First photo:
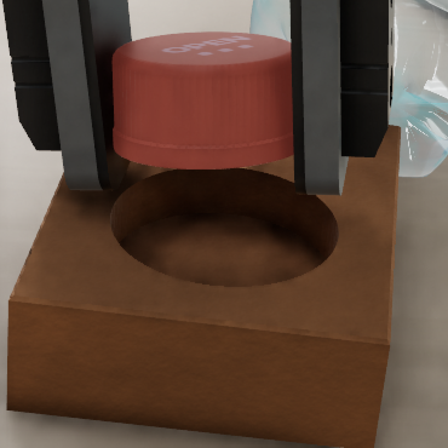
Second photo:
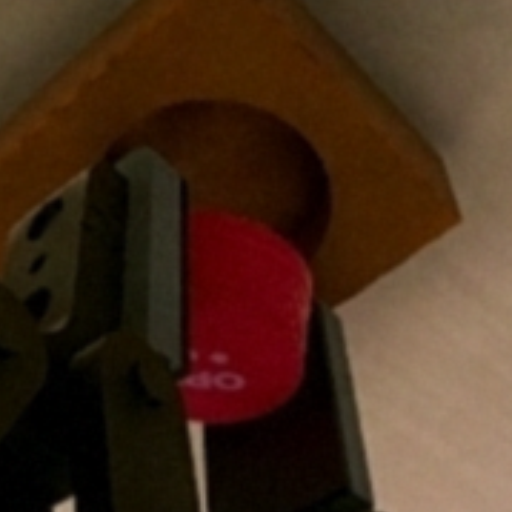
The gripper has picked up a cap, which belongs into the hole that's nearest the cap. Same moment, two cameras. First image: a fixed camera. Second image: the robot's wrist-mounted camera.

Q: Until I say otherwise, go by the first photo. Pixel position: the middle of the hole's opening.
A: [225, 222]
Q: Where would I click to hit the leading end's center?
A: [210, 144]
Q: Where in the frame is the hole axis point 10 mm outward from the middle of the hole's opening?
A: [231, 166]
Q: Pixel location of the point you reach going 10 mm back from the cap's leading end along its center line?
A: [208, 80]
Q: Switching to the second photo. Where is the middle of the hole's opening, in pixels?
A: [212, 207]
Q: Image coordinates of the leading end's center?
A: [207, 281]
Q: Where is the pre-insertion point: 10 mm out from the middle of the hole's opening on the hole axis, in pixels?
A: [209, 245]
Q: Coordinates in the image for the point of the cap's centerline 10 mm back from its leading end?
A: [198, 339]
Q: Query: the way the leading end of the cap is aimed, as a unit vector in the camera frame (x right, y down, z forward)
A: [0.12, -0.72, 0.69]
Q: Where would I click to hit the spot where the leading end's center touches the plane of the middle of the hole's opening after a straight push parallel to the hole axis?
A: [210, 237]
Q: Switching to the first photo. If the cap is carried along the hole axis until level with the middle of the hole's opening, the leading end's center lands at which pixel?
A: [205, 207]
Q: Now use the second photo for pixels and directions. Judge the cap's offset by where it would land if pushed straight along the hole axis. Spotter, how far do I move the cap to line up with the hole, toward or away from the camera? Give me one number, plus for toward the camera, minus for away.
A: +5.2 mm
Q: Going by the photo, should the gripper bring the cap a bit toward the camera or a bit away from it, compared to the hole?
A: A bit toward the camera, 5.2 mm.
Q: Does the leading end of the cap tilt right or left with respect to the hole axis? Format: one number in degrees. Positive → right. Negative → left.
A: 4
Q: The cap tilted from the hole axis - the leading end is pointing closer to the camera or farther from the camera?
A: Closer
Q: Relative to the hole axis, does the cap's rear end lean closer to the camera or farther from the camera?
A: Farther
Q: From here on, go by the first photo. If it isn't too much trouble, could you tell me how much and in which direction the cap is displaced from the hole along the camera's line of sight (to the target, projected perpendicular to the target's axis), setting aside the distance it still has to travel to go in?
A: 4.0 mm away from the camera
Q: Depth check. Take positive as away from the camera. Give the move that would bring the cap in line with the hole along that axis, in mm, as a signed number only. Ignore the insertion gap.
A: -4.0
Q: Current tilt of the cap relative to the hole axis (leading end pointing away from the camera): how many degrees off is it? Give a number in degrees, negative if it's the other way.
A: -14
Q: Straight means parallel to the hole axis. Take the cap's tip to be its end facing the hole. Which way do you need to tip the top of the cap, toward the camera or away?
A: toward
